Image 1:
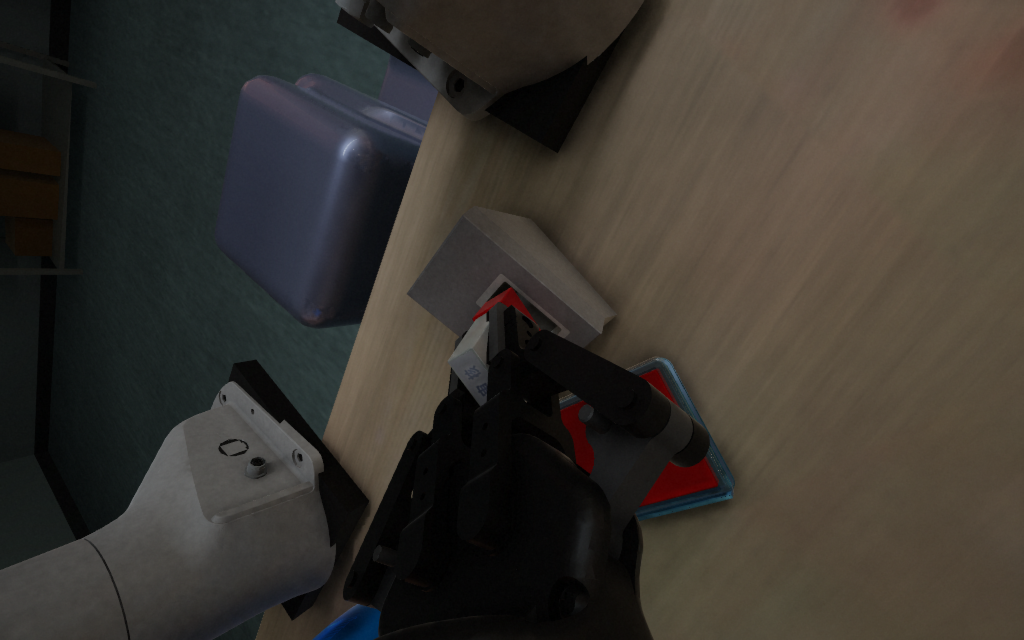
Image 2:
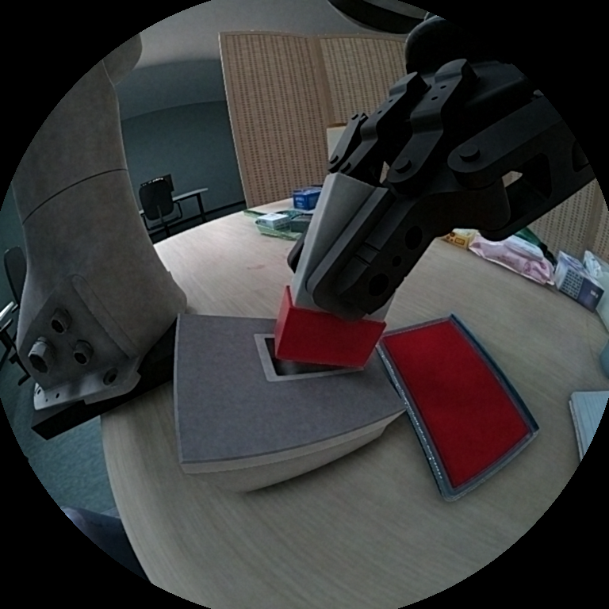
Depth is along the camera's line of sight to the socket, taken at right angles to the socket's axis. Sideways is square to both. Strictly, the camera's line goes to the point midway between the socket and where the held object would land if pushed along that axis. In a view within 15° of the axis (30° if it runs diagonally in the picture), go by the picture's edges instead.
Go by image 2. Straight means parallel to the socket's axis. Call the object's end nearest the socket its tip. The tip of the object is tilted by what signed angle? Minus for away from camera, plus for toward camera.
+4°
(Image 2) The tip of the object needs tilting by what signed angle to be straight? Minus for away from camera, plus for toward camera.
-4°
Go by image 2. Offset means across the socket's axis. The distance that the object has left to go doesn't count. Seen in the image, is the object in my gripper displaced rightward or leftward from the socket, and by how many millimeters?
Rightward, 1.6 mm
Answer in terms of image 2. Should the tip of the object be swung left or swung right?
It should be swung left.
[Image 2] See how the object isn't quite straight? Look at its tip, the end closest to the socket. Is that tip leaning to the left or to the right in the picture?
Right
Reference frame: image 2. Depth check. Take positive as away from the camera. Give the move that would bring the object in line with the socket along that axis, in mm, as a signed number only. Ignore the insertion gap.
+1.2
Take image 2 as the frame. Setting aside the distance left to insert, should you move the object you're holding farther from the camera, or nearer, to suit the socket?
Farther
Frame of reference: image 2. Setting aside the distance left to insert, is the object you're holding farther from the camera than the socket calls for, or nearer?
Nearer
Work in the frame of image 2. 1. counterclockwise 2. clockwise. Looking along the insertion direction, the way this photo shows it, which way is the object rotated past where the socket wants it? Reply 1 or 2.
2
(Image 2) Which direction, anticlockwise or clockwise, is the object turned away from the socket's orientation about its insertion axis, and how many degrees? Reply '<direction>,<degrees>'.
clockwise,16
